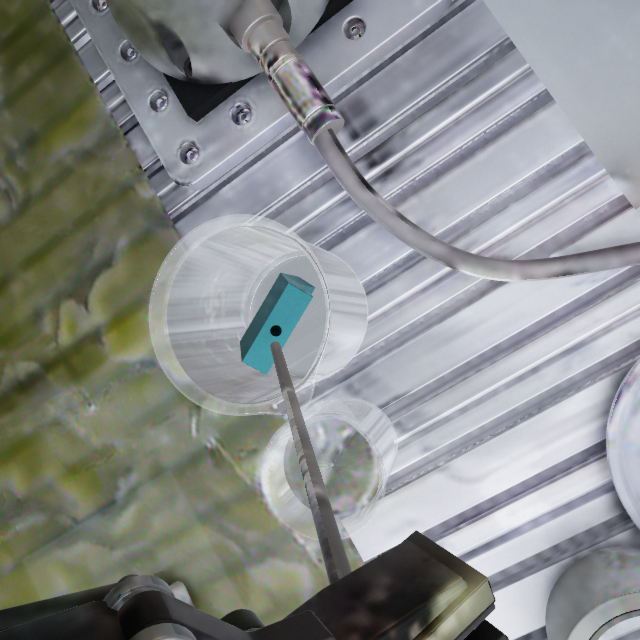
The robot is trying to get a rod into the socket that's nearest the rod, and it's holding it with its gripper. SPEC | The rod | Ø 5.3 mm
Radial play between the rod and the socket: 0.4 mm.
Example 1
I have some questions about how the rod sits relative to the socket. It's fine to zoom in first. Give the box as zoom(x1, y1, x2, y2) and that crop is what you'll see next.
zoom(220, 290, 320, 390)
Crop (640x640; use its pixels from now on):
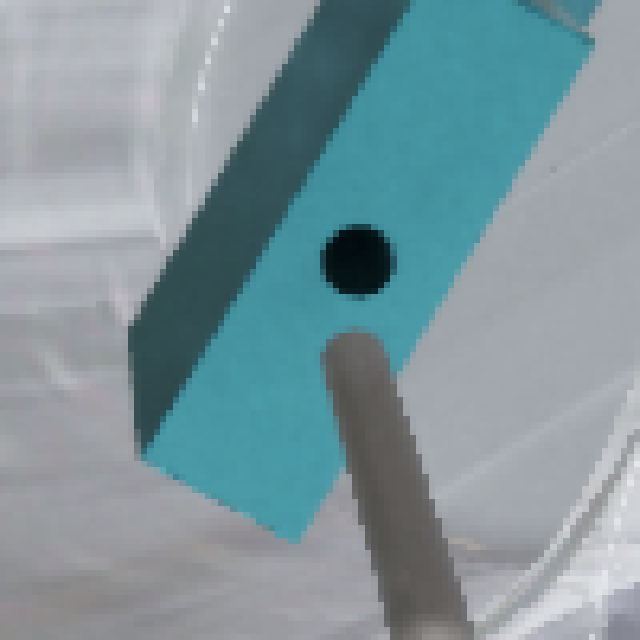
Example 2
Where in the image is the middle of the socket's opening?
(358, 261)
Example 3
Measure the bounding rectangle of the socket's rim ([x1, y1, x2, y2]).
[321, 225, 395, 297]
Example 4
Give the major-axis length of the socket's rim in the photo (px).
75
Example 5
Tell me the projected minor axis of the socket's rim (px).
71
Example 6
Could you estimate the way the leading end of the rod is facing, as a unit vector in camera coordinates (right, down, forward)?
[-0.16, -0.24, 0.96]
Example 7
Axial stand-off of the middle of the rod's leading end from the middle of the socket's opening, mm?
Can't tell exactly when looking along the axis: about 5 to 37 mm. A look from the side would help.
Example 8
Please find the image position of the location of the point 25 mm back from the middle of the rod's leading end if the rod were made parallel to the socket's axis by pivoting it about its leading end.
(379, 431)
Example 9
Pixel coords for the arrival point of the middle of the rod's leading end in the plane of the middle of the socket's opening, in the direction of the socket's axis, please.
(340, 319)
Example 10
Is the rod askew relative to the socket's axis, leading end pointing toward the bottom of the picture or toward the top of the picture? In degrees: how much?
3° up
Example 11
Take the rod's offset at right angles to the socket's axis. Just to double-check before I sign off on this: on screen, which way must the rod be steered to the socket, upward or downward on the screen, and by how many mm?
Upward, 4.9 mm
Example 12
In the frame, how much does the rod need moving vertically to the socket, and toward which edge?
4.9 mm, toward the top edge
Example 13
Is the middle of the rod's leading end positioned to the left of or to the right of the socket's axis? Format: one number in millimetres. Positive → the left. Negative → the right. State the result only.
1.6
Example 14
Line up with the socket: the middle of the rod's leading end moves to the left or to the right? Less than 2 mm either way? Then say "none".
none
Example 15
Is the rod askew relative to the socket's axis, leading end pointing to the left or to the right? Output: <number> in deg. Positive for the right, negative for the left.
0
